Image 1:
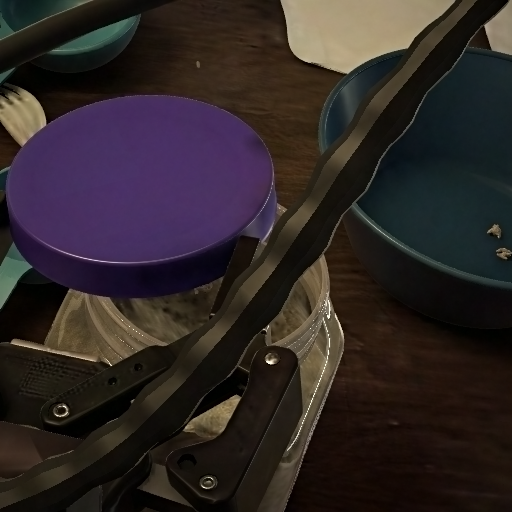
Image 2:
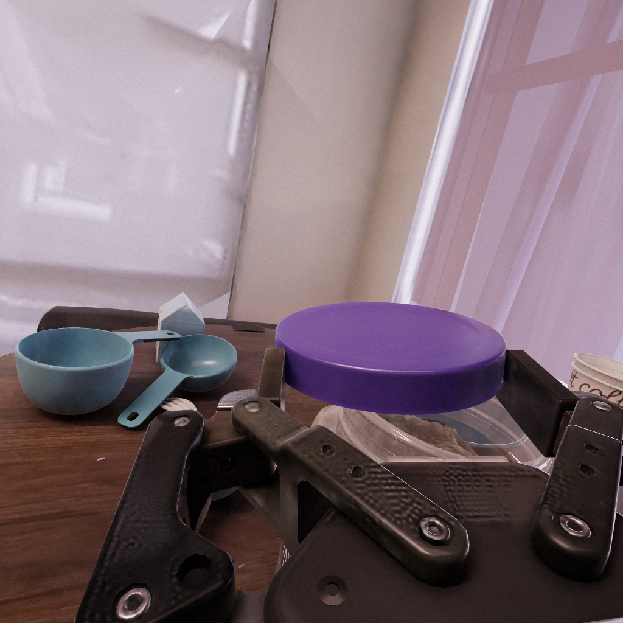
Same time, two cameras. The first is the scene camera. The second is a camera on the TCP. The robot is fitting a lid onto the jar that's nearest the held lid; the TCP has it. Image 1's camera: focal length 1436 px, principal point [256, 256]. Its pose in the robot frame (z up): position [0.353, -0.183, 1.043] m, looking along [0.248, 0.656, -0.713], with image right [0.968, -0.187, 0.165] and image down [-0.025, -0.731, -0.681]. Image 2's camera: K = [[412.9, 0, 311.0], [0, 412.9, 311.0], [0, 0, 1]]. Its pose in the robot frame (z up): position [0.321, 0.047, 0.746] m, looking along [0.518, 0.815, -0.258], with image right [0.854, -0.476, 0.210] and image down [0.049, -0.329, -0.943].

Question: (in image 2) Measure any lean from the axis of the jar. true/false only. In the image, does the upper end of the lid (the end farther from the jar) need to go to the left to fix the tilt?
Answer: false
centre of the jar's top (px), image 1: [211, 263]
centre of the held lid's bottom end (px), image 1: [143, 205]
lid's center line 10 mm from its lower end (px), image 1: [141, 183]
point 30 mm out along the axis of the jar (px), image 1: [224, 203]
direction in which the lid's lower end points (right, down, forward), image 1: [0.03, 0.74, 0.68]
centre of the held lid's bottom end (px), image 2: [384, 359]
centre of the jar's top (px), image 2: [445, 401]
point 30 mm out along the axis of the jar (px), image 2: [467, 336]
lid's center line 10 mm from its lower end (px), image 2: [385, 337]
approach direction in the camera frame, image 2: [-0.21, 0.94, 0.26]
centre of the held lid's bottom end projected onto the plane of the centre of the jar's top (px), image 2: [377, 382]
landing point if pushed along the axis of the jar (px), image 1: [139, 227]
